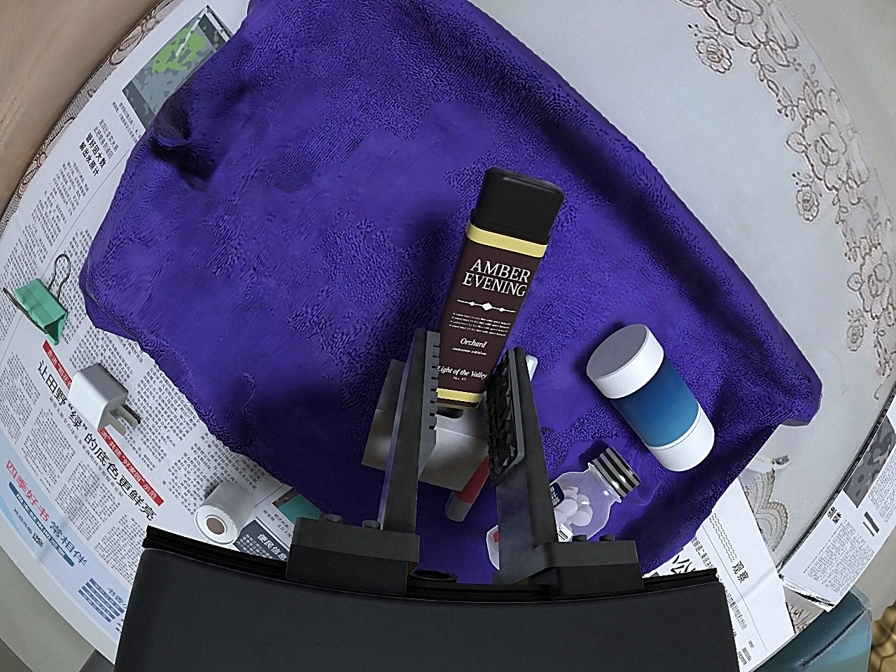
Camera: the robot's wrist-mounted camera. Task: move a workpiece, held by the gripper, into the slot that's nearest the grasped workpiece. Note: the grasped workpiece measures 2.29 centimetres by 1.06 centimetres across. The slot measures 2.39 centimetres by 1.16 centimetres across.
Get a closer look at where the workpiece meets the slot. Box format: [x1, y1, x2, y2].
[280, 220, 570, 510]
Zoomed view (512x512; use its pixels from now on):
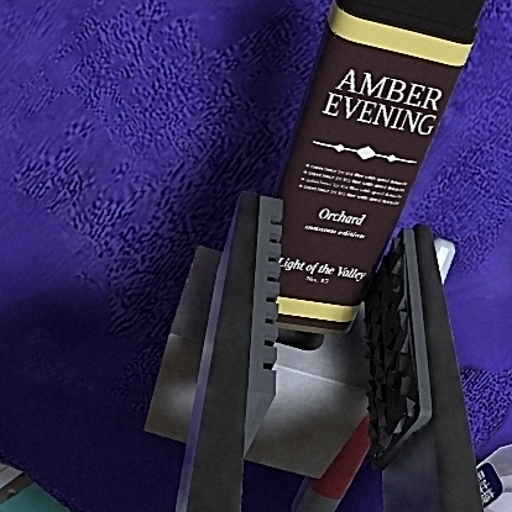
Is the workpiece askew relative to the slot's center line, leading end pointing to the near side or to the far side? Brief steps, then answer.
If it were straight, the workpiece would be seen about 42° from end-on
It's seen about 48° from end-on
Its back end leans 48 - 42 = 6° to the far side, so its leading end points to the near side
=> Near side
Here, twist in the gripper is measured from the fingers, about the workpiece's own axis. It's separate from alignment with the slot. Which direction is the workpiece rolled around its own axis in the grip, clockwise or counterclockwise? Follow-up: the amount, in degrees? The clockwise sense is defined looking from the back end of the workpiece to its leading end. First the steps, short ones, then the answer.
Across its leading end, its midline runs from [239, 306] to [348, 321]
Square in the fingers, that would run from [239, 304] to [348, 322]
So it's rolled about 2° counterclockwise
=> Counterclockwise, 2°
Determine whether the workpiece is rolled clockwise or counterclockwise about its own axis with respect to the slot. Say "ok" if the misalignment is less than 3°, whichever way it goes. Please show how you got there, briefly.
Across its leading end, its midline runs from [239, 306] to [348, 321]
Matched to the slot, that would run from [240, 299] to [348, 328]
So it's rolled about 10° counterclockwise
=> Counterclockwise
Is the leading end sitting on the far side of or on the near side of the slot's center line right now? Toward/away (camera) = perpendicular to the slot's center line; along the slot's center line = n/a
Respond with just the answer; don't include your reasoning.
Far side
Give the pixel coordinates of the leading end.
[294, 314]
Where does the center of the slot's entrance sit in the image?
[269, 317]
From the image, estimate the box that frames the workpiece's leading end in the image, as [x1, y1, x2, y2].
[239, 290, 349, 337]
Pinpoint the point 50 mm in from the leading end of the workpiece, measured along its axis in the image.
[373, 104]
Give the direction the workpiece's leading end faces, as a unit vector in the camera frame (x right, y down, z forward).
[-0.26, 0.78, 0.57]
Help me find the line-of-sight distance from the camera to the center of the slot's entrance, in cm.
15.5 cm
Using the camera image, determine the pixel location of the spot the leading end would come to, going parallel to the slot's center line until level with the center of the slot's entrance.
[292, 320]
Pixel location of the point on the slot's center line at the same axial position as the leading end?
[271, 311]
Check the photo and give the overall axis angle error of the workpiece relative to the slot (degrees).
7°
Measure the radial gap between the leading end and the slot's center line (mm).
4.9 mm
